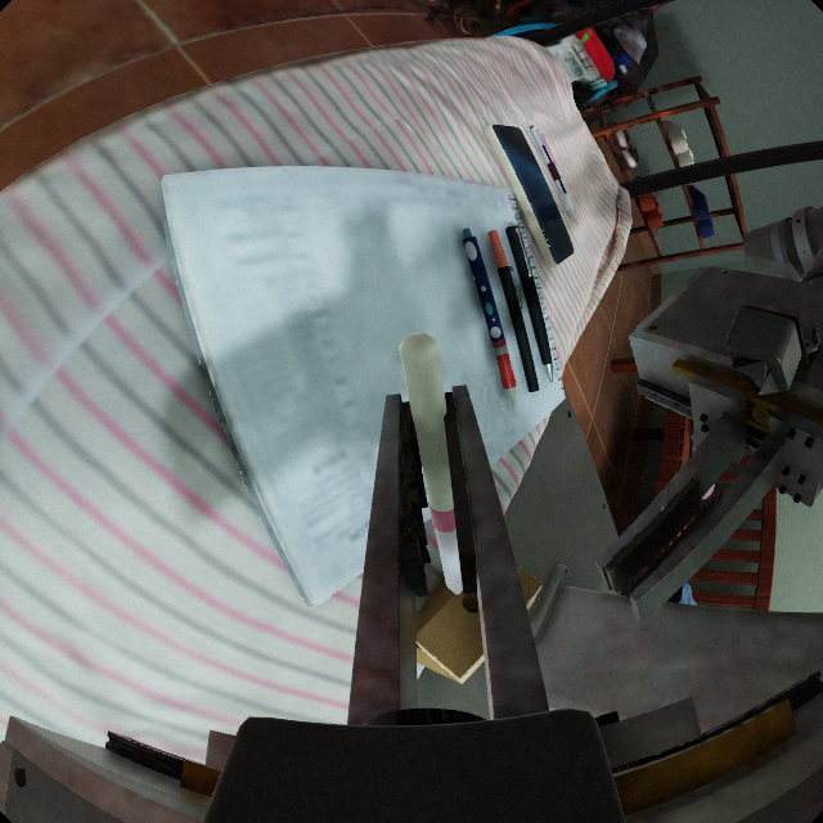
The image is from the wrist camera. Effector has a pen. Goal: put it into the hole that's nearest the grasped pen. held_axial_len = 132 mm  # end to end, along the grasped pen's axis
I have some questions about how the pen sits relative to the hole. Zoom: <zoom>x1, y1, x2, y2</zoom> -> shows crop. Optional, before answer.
<zoom>390, 540, 520, 670</zoom>
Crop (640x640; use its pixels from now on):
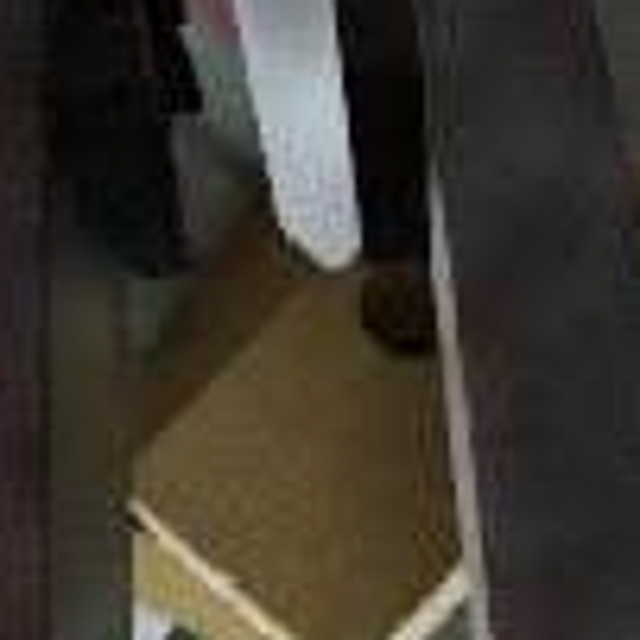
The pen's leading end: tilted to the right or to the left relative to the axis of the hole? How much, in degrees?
right, 1°
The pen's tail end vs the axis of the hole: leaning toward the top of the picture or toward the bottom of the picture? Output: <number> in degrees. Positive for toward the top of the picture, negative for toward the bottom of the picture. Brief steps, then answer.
Leading end at (334, 254)
30 mm back along its center line: (313, 115)
If it were straight, that would be at (322, 153)
The difference has a component of 39.2 px toward the top of the picture
At about 11.4 px/mm, that's 39.2 / 11.4 = 3.4 mm
Its tail end leans asin(3.4 / 30) = 7° that way, so its leading end points toward the bottom of the picture
So: 7
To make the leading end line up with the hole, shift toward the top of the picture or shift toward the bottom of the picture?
down
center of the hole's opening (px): (415, 306)
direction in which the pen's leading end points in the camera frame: [0.15, 0.75, 0.65]
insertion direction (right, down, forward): [0.13, 0.67, 0.73]
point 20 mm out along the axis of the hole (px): (416, 252)
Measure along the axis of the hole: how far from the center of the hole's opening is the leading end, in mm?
Can't tell exactly from nearly end-on: roughly 0 to 17 mm. A look from the side would help.
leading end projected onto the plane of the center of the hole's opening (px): (339, 289)
